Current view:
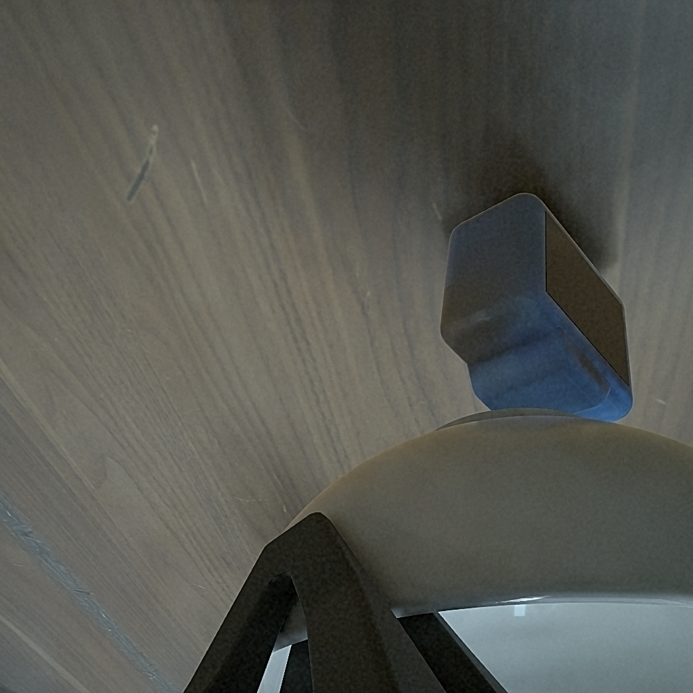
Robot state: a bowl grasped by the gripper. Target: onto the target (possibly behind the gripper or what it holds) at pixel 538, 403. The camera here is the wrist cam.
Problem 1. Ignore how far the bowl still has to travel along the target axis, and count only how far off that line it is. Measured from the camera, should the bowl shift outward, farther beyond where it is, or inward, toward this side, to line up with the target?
Outward

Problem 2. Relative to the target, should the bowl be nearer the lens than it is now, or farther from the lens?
Farther

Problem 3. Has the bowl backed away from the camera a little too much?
No

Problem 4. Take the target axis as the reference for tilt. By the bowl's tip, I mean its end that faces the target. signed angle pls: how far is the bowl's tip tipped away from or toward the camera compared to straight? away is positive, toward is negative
-4°

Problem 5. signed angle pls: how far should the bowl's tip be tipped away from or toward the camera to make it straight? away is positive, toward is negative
+4°

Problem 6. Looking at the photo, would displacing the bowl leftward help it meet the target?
No

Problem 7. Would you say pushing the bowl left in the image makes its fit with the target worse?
Yes

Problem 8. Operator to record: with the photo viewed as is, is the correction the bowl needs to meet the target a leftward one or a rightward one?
Rightward

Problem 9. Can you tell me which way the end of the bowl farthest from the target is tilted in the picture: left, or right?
Right

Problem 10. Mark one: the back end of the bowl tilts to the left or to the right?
right

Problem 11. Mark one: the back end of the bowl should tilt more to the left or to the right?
left
